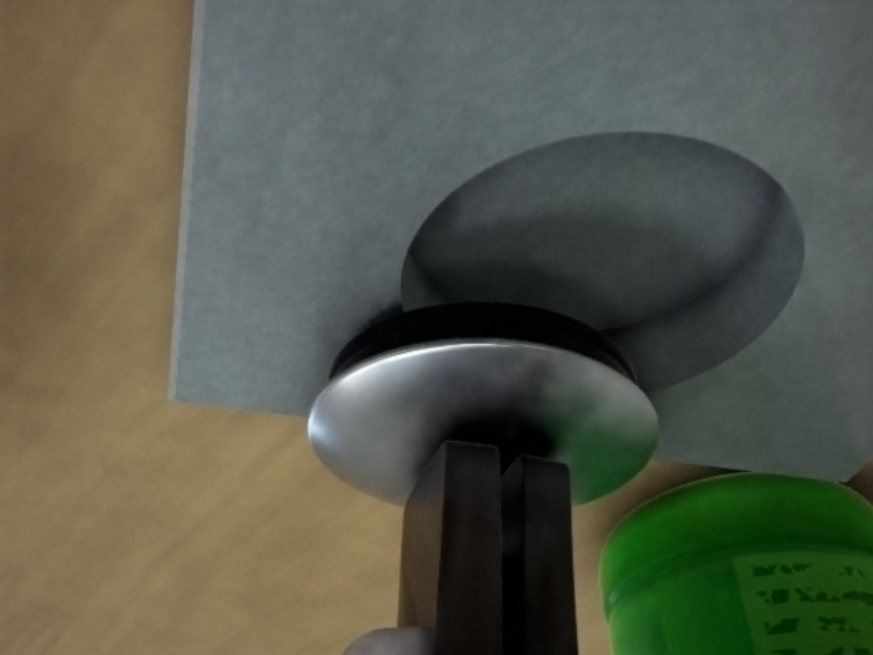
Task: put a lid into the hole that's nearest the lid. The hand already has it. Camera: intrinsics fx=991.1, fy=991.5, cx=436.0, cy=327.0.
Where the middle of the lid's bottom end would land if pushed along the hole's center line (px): [480, 376]

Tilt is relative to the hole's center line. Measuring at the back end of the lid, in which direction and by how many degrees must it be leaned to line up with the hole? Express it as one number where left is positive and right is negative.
-4°
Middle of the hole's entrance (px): [599, 287]
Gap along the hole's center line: 3 mm
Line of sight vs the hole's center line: 49°
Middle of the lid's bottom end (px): [481, 392]
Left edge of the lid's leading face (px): [332, 399]
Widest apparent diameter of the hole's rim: 406 px
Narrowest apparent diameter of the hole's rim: 265 px
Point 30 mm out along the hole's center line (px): [630, 478]

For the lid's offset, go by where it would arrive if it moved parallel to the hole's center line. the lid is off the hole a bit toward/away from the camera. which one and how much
away, 18 mm

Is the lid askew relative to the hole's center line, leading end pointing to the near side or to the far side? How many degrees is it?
Near side, 3°

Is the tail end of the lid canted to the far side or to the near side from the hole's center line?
Far side
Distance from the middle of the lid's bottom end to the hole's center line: 25 mm
